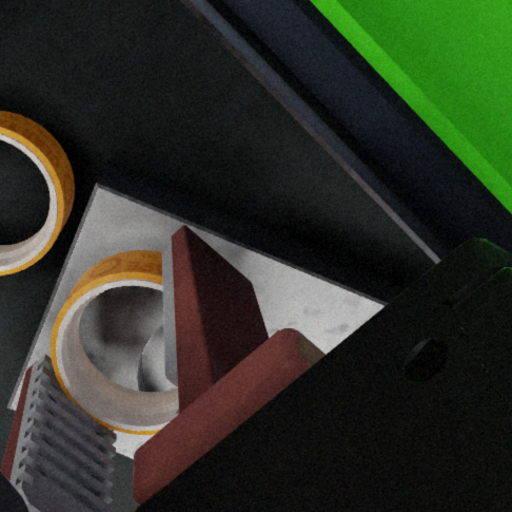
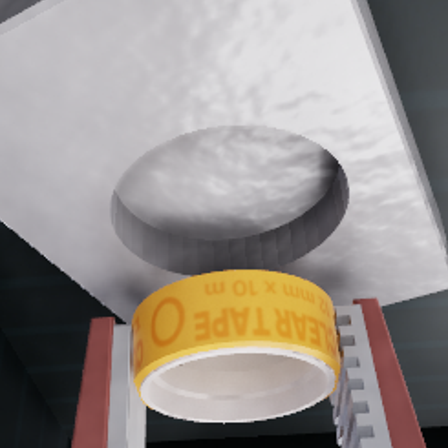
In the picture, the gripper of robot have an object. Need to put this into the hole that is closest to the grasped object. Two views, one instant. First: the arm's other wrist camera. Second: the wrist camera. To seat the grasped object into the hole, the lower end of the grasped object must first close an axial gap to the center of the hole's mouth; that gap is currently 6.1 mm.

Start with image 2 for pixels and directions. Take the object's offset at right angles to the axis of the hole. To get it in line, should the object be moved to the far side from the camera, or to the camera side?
To the camera side, 21.3 mm.

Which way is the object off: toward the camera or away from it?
Away from the camera, 21.3 mm.

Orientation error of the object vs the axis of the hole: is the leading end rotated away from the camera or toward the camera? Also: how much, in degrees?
toward, 3 degrees

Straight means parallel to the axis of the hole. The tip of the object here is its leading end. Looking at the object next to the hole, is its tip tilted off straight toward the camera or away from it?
Its tip is tilted off toward the camera.
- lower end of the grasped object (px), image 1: (147, 327)
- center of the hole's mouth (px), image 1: (219, 381)
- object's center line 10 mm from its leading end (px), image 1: (139, 349)
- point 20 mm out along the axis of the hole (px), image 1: (215, 434)
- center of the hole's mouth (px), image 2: (228, 212)
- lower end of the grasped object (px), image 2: (231, 317)
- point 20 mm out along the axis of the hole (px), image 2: (237, 327)
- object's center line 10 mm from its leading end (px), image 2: (235, 370)
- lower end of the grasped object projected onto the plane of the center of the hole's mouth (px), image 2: (229, 288)
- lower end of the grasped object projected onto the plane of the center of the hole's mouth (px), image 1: (150, 314)

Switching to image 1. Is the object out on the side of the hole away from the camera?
No

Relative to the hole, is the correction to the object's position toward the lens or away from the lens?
Away from the lens
